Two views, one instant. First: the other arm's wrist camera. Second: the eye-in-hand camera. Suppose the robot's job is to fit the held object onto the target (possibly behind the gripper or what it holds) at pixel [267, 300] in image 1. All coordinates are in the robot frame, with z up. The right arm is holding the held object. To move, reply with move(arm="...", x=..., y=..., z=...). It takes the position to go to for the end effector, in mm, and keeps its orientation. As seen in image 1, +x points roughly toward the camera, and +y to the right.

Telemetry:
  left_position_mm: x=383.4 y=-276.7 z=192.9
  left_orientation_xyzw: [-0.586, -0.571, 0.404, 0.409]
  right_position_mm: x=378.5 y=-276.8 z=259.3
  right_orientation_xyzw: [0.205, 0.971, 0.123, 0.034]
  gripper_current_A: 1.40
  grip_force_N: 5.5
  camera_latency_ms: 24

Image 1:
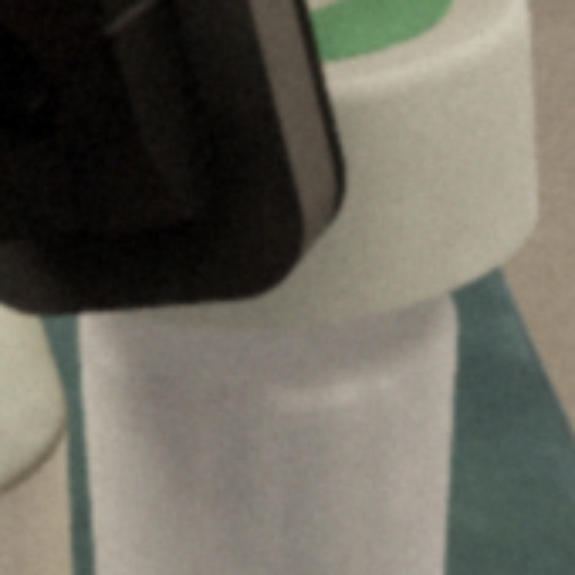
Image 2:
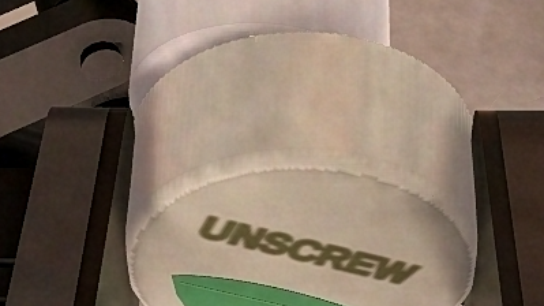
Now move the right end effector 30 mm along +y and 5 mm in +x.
move(arm="right", x=383.5, y=-246.8, z=259.3)
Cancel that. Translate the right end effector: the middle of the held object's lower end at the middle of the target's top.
move(arm="right", x=382.4, y=-278.6, z=255.8)
